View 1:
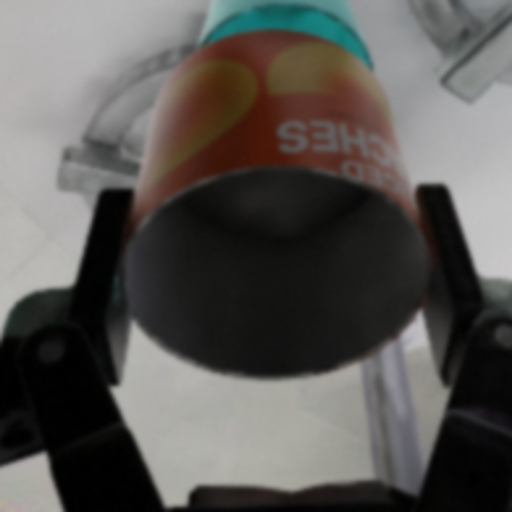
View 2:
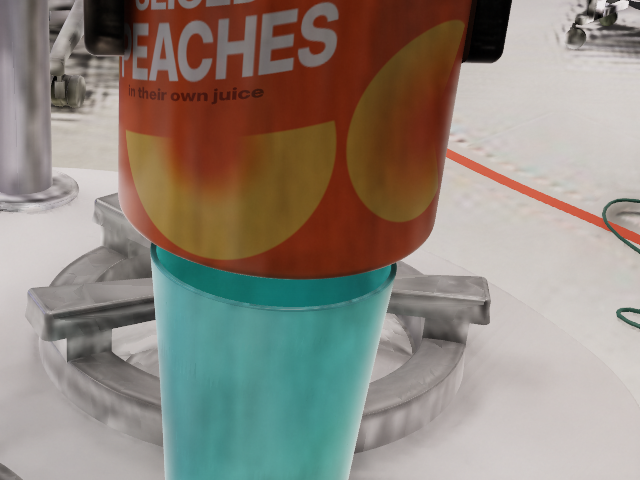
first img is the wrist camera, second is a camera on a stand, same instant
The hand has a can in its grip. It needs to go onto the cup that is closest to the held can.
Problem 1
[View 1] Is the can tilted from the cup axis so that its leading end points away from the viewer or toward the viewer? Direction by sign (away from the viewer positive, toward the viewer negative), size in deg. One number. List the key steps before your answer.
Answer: If it were straight, the can would be seen about 40° from end-on
It's seen about 36° from end-on
Its tail end leans 40 - 36 = 4° toward the viewer, so its leading end points away from the viewer
So: +4
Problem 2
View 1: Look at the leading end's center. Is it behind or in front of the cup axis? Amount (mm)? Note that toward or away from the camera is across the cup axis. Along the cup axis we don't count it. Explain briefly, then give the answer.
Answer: View 1: leading end at (272, 134), cup at (282, 84)
View 2: leading end at (278, 203), cup at (274, 250)
Let g be the gap along the axis, d the offset away from view 1's camera, and s the offset to the right in view 1
s ≈ -3.0 mm
In view 1 it looks 13.3 mm out along the axis: 0.58 g + 0.81 d + 0.01 s = 13.3
In view 2 it looks 9.9 mm out along the axis: 0.91 g + 0.41 d - 0.1 s = 9.9
Solving: g = 4.6 mm, d = 13.1 mm
So: 13.1 mm behind
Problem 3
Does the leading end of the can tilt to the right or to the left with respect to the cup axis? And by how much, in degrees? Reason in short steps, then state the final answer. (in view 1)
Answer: Leading end at (272, 134)
50 mm back along its center line: (277, 269)
If it were straight, that would be at (274, 279)
The difference has a component of 3.2 px to the right
At about 4.6 px/mm, that's 3.2 / 4.6 = 0.7 mm
Its tail end leans asin(0.7 / 50) = 1° that way, so its leading end points to the left
So: 1 deg left
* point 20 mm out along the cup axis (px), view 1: (284, 132)
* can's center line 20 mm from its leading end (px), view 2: (285, 112)
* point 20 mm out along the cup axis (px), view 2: (282, 155)
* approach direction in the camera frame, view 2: [-0.09, 0.91, 0.40]
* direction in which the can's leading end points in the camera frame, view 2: [-0.10, 0.88, 0.47]
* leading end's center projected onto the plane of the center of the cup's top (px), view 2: (276, 224)
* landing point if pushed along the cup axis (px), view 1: (272, 123)
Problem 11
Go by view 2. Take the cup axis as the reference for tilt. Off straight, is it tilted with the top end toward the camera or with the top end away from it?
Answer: Top toward
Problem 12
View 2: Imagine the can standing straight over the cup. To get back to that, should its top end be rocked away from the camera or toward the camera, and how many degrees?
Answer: Away from the camera, 4 degrees.
